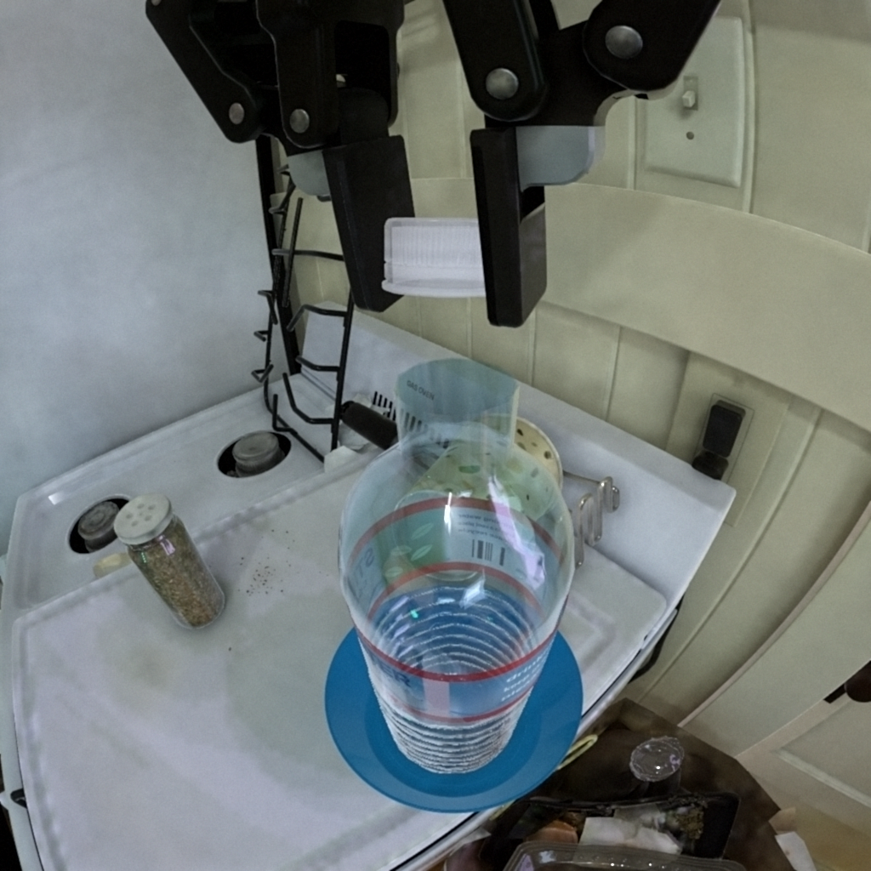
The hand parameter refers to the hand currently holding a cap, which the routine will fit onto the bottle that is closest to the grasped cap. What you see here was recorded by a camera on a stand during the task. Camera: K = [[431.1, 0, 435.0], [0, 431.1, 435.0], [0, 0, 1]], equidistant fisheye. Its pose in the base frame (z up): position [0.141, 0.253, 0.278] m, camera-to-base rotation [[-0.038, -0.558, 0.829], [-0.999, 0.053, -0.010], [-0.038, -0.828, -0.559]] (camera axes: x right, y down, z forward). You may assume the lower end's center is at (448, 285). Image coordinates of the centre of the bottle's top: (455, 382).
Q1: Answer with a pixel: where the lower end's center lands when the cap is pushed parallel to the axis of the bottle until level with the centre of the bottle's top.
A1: (449, 349)
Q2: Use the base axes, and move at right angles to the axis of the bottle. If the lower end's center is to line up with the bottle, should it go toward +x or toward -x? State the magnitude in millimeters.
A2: 17.0 mm -x
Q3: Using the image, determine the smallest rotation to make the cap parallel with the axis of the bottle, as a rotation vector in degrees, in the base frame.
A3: [-3, -5, 0]
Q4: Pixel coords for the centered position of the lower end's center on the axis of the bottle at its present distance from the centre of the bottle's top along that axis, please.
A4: (454, 308)
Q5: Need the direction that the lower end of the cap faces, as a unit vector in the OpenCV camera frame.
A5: [-0.01, 0.87, 0.48]
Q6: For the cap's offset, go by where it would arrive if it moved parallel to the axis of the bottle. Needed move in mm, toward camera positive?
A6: 16.9 mm
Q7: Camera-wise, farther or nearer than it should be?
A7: Farther
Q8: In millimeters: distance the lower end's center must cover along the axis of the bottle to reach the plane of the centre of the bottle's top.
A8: 15.1 mm
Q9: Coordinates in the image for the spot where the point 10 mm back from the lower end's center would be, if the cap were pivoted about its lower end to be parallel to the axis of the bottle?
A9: (446, 241)
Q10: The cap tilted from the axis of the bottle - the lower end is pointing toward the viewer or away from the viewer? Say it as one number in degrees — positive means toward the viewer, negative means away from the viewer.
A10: 5
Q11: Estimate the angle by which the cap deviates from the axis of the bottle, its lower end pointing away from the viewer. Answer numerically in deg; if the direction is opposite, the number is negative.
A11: -5
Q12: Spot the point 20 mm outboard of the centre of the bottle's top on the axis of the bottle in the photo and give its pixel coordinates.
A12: (453, 282)
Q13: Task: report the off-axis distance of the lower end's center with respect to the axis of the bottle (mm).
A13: 17.0
